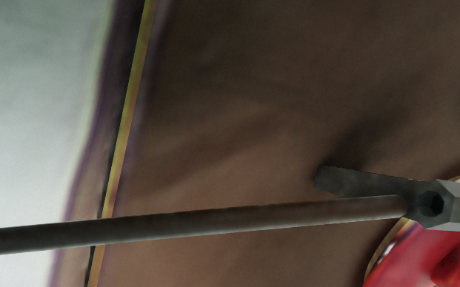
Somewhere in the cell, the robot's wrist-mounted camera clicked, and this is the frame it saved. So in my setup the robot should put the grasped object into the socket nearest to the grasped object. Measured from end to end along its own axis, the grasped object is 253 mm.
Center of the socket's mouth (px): (430, 204)
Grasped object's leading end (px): (399, 205)
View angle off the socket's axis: 21°
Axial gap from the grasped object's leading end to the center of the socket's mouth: 1.3 mm
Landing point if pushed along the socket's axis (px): (401, 205)
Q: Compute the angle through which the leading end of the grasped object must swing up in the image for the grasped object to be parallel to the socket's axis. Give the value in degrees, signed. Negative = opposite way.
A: -4
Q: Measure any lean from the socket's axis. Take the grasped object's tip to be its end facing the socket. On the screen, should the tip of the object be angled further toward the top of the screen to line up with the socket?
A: No
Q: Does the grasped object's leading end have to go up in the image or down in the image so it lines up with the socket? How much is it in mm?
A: Up, 1.4 mm
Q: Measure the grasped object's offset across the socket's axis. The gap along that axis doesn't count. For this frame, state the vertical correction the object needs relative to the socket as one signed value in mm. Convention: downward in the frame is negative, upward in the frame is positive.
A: +1.4 mm
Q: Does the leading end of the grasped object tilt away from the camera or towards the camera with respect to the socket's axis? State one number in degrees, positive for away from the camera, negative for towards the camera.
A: +1
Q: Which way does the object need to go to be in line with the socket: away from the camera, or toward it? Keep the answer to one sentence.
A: It needs to go toward the camera.
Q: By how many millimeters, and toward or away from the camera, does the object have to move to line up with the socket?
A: 8.3 mm toward the camera.
